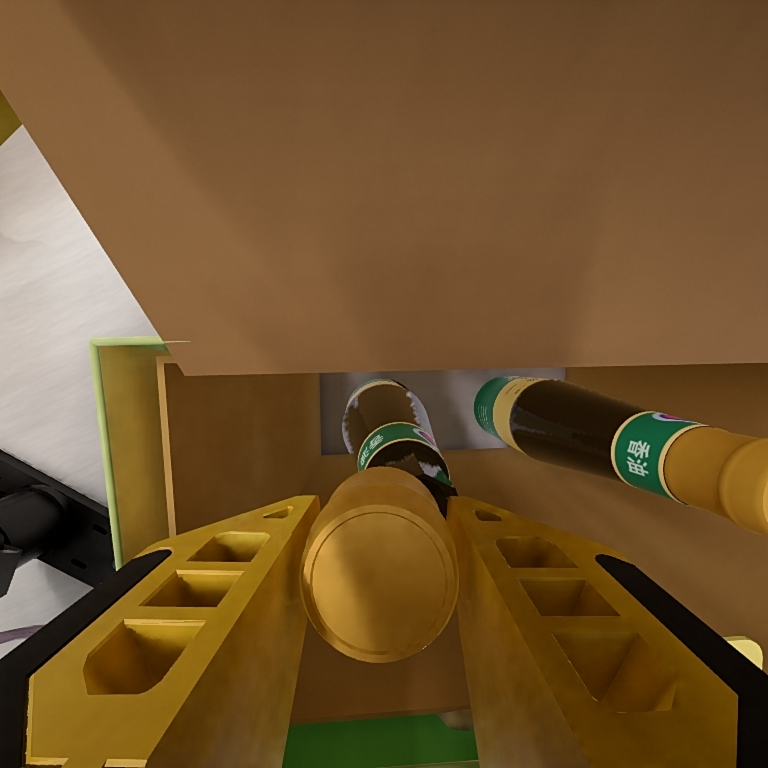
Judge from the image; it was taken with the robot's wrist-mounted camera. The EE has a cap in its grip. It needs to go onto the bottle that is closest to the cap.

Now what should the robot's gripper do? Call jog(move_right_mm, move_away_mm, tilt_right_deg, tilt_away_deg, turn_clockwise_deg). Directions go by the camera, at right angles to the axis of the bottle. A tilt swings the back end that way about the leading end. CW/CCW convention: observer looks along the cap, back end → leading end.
jog(11.2, 3.5, 3, 9, 0)
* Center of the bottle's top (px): (420, 519)
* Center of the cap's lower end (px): (382, 524)
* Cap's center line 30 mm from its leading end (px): (379, 573)
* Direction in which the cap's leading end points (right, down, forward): [0.02, 0.07, 1.00]
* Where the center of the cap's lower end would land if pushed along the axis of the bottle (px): (381, 518)
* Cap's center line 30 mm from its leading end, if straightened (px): (391, 592)
